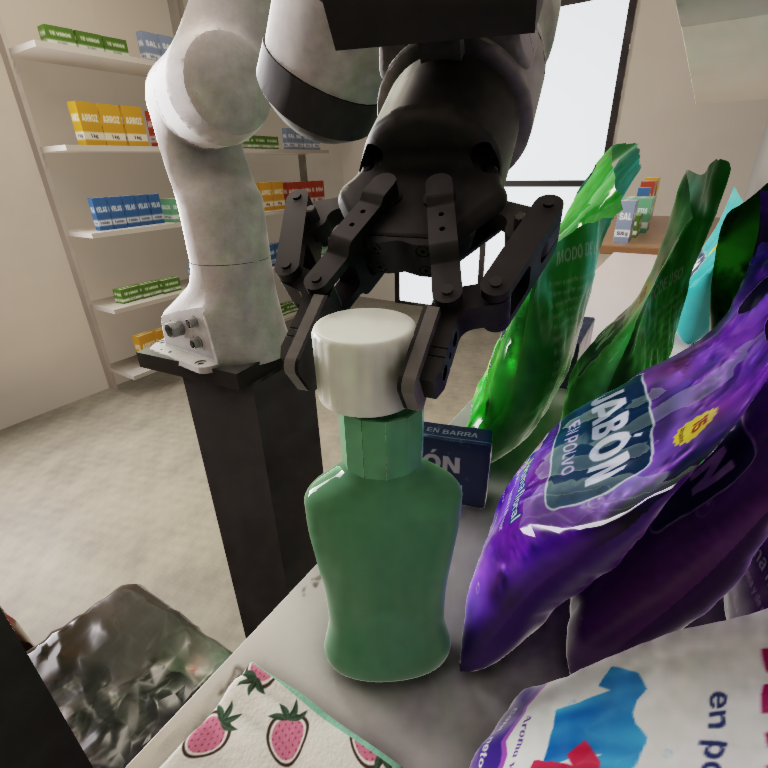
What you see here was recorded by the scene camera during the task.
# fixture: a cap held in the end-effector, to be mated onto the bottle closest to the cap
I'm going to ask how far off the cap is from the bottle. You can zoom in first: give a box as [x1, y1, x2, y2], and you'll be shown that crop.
[210, 230, 440, 460]
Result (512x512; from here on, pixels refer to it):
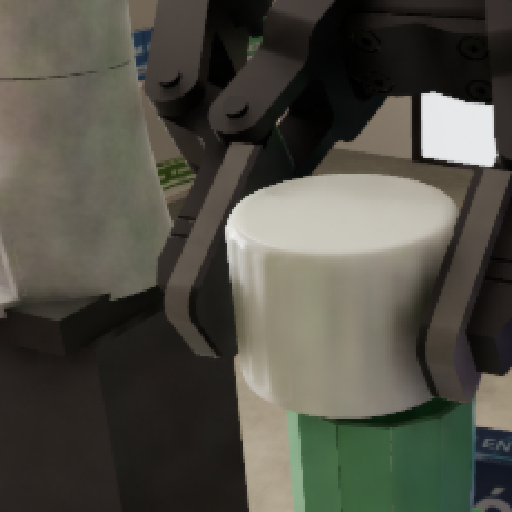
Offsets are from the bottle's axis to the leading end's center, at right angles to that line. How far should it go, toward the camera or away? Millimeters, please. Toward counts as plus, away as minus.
+2.2 mm
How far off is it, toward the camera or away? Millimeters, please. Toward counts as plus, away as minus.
-2.2 mm
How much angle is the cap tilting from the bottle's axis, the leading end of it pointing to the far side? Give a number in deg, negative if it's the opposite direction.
4
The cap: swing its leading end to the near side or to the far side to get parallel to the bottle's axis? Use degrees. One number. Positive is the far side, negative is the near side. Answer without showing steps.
-4
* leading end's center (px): (351, 361)
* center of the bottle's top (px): (381, 379)
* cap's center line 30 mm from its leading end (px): (343, 218)
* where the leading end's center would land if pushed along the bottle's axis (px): (352, 375)
